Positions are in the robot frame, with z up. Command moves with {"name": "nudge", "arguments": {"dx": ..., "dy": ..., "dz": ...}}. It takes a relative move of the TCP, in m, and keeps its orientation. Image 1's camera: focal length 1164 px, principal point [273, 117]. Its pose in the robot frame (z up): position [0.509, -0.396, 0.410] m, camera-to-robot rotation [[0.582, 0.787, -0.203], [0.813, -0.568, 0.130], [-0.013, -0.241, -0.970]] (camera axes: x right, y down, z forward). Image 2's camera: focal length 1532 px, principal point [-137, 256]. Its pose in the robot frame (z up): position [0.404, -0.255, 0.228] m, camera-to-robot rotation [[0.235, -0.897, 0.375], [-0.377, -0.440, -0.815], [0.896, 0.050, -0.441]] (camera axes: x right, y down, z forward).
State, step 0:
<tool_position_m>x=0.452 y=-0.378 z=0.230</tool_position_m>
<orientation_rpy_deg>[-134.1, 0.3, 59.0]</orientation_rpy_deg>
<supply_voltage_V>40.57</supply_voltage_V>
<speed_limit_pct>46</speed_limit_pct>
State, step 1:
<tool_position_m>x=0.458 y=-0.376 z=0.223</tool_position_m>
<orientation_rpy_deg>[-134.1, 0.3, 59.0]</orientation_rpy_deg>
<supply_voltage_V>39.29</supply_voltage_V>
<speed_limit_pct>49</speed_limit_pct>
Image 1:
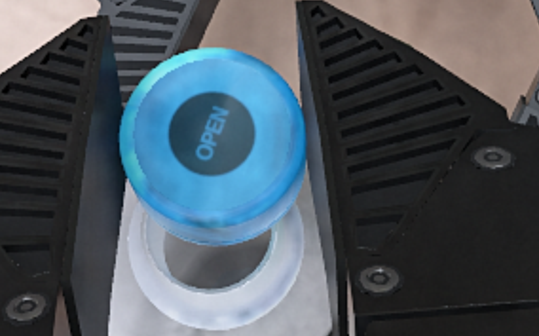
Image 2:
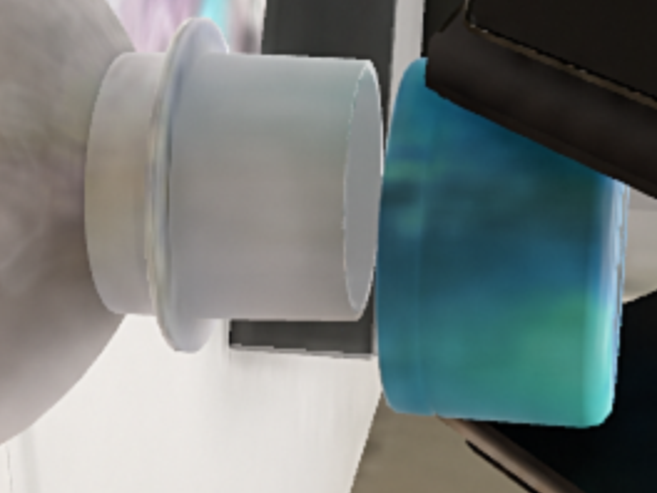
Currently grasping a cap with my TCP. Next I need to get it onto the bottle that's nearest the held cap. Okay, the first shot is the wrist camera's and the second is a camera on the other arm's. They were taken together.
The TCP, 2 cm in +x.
{"name": "nudge", "arguments": {"dx": 0.020, "dy": 0.000, "dz": 0.000}}
